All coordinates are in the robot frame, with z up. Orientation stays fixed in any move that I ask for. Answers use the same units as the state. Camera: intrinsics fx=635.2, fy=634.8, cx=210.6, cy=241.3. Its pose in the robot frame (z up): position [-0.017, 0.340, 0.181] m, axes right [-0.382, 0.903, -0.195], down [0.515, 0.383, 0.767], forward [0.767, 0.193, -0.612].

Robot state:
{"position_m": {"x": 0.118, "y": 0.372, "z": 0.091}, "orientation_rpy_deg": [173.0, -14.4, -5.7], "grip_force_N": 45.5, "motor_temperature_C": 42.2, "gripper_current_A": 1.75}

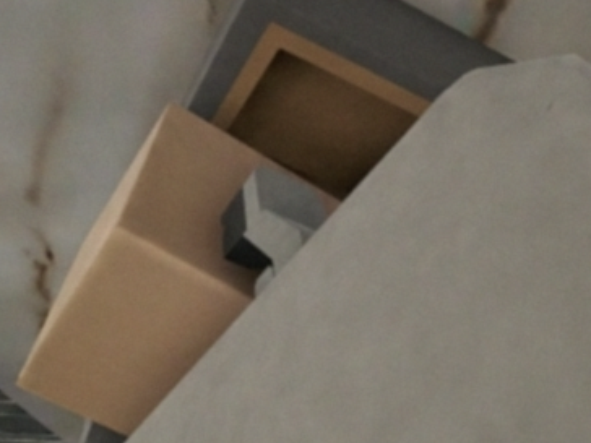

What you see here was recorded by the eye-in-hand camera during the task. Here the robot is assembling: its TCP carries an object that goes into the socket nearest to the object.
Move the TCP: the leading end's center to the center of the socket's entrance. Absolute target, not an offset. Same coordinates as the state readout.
{"x": 0.103, "y": 0.398, "z": 0.061}
